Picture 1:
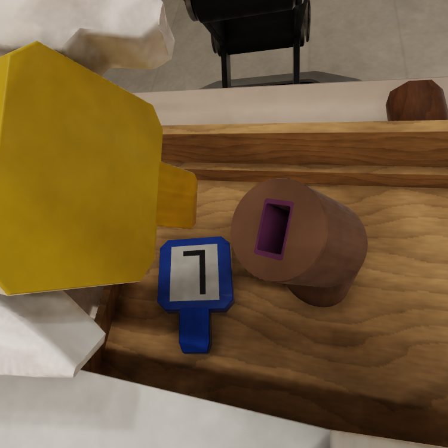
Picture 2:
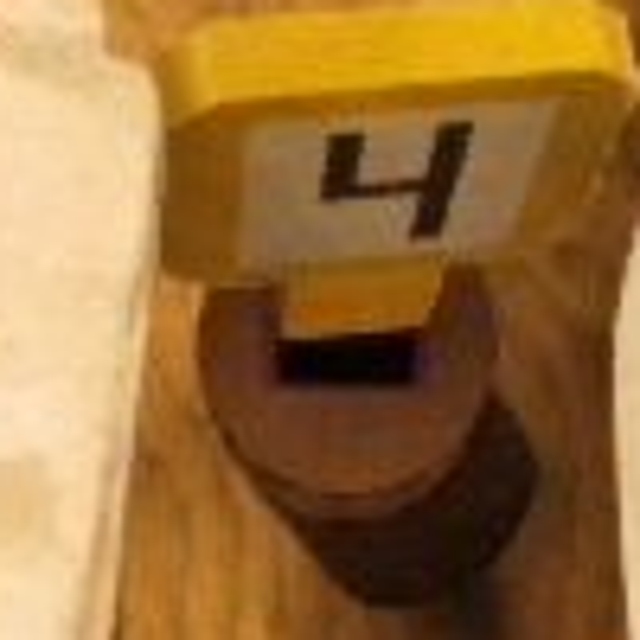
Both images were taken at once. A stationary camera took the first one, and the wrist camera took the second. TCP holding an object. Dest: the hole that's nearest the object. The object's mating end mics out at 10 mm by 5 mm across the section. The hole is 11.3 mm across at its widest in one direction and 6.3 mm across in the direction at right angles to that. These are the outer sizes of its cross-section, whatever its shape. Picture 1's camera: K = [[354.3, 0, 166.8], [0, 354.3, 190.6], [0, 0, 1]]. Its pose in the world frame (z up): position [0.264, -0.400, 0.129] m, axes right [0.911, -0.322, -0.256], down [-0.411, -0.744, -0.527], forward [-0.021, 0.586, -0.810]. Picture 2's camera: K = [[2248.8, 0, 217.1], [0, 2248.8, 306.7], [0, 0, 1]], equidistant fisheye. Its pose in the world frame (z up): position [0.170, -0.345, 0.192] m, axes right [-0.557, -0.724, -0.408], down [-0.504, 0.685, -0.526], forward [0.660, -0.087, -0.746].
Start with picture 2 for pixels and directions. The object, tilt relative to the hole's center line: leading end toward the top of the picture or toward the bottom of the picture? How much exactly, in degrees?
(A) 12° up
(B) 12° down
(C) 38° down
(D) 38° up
B
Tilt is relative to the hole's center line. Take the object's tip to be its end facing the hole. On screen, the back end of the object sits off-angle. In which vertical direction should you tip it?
Down
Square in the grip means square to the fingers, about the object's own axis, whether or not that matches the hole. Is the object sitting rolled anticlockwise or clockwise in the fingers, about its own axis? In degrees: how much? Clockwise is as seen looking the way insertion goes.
10° anticlockwise
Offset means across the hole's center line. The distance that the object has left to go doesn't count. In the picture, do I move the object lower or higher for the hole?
Move it higher in the picture.
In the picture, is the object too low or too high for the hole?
It's too low in the picture.
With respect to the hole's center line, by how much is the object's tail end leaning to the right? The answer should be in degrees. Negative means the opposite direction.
4
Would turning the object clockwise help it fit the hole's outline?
Yes.
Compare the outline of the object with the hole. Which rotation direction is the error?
Counterclockwise
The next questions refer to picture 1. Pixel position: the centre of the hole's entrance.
[273, 228]
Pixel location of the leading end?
[190, 202]
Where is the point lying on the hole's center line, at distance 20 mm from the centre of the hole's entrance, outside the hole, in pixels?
[221, 212]
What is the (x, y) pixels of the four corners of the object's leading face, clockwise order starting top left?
[182, 179], [200, 178], [198, 227], [179, 226]
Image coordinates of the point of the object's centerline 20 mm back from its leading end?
[116, 186]
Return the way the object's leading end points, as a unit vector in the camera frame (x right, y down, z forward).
[0.57, 0.14, 0.81]
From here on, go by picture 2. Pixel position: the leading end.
[346, 313]
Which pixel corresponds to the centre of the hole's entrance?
[346, 344]
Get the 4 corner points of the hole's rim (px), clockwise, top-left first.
[277, 303], [417, 308], [415, 385], [274, 381]
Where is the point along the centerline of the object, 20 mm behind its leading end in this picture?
[372, 192]
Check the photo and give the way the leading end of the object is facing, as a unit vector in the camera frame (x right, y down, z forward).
[-0.03, 0.37, 0.93]
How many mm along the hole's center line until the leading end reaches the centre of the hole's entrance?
27 mm
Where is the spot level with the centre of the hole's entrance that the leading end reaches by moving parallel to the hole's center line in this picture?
[341, 370]
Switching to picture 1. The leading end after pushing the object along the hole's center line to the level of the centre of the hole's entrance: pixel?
[265, 225]
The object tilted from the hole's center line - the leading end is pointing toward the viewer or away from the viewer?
Away
